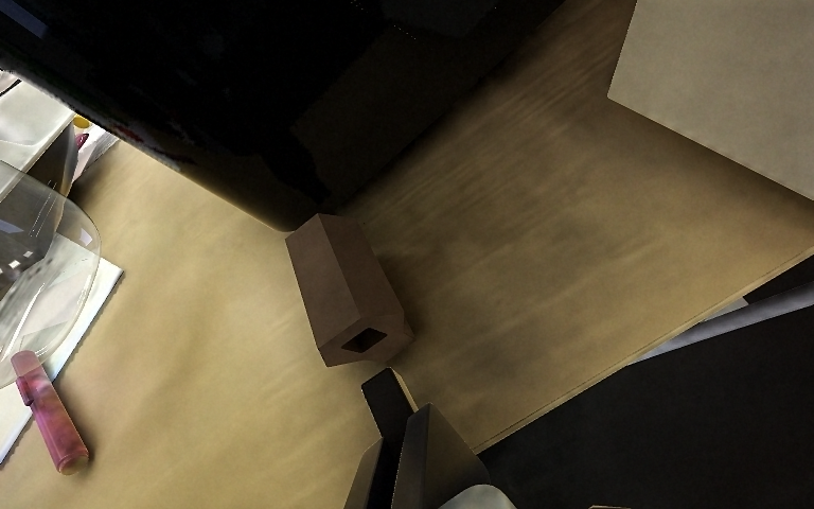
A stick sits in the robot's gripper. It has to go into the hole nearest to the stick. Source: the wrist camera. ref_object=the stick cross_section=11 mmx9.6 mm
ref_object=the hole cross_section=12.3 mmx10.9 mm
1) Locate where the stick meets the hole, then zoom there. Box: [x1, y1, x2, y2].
[280, 290, 460, 470]
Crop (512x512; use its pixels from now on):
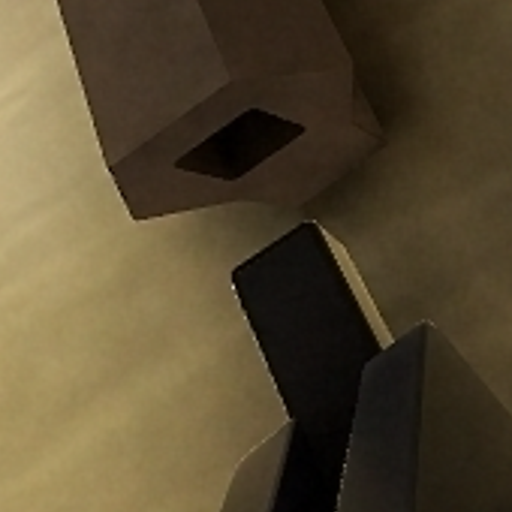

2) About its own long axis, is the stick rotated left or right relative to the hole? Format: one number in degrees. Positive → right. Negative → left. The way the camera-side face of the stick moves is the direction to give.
13.3

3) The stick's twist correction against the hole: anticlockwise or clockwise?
The twist correction is anticlockwise.

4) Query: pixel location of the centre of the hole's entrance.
(242, 146)

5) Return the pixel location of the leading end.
(286, 254)

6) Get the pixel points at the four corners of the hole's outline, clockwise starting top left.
(168, 166), (251, 106), (309, 128), (233, 181)

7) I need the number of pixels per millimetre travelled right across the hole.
9.7

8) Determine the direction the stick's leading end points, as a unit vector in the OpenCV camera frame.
[-0.48, -0.64, 0.60]

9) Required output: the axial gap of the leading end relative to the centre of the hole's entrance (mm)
12.2

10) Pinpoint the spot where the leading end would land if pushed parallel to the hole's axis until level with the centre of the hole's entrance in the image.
(242, 147)
